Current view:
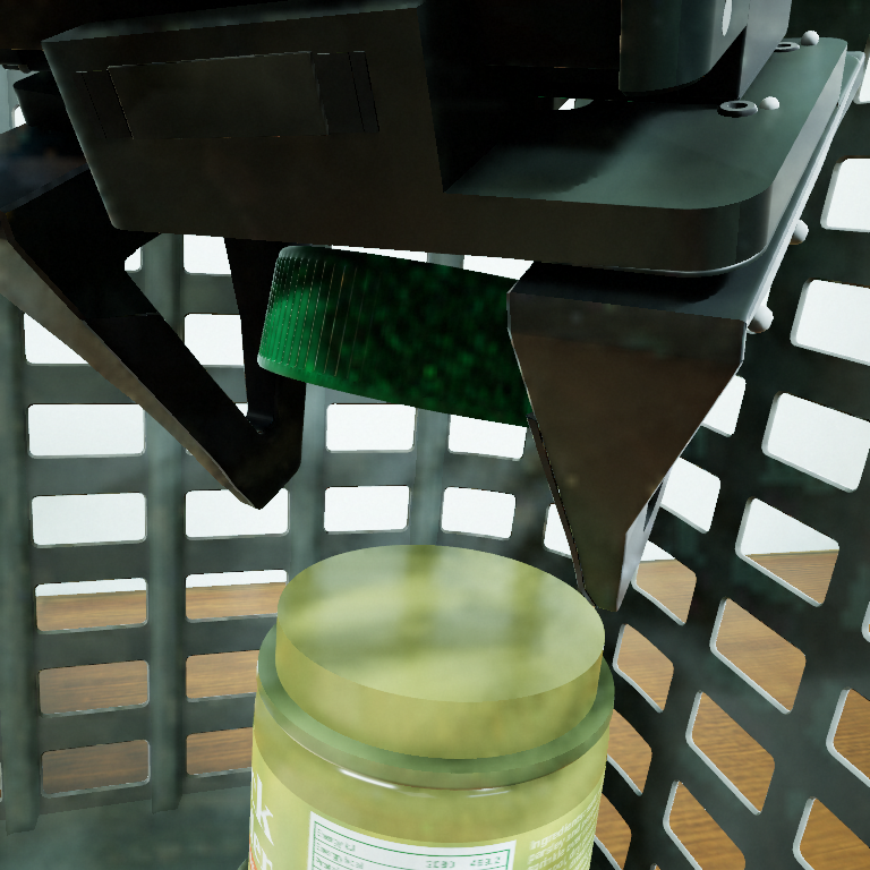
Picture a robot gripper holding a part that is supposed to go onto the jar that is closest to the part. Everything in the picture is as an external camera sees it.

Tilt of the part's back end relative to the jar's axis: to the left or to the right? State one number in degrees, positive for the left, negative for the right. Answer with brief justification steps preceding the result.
Leading end at (448, 396)
20 mm back along its center line: (469, 284)
If it were straight, that would be at (457, 282)
The difference has a component of 12.5 px to the right
At about 5.8 px/mm, that's 12.5 / 5.8 = 2.2 mm
Its back end leans asin(2.2 / 20) = 6° that way, so its leading end points to the left
Final answer: -6

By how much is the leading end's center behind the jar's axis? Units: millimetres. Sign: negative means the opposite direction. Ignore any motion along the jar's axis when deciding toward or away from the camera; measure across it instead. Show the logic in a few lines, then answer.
Leading end at (448, 396), jar at (441, 607)
Gap along the axis ≈ 38.5 mm
Pushed straight on, it lands at (432, 595)
Its miss has a component of 11.4 px away from the viewer
Scale that way ≈ 2.44 px/mm
Offset = 11.4 / 2.44 = 4.7 mm
Final answer: 4.7

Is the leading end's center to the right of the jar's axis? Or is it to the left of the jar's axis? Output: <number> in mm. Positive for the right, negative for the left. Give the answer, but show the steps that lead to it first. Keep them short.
Leading end at (448, 396), jar at (441, 607)
Gap along the axis ≈ 38.5 mm
Pushed straight on, it lands at (432, 595)
Its miss has a component of 9.8 px to the left
Scale that way ≈ 5.37 px/mm
Offset = 9.8 / 5.37 = 1.8 mm
Final answer: -1.8

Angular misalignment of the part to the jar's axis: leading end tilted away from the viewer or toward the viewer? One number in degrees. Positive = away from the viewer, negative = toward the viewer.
-9
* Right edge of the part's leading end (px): (635, 432)
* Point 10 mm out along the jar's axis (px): (445, 557)
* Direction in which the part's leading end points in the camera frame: [-0.18, 0.98, 0.12]
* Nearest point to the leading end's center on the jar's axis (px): (458, 403)
